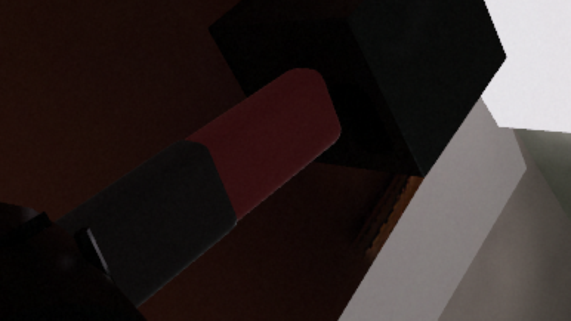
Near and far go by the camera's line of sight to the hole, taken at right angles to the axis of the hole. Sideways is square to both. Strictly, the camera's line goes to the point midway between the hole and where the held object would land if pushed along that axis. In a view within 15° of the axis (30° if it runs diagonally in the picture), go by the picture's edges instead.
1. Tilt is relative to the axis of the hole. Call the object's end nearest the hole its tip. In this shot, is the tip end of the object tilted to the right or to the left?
It's tilted to the right.
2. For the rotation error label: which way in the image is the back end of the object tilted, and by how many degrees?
Left, 8°
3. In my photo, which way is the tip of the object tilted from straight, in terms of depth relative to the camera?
Away from the camera
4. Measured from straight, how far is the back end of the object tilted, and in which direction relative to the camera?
2°, toward the camera
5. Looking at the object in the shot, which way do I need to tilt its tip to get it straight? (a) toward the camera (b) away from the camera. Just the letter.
a
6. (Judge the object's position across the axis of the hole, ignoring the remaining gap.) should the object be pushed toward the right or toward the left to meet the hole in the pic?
toward the right
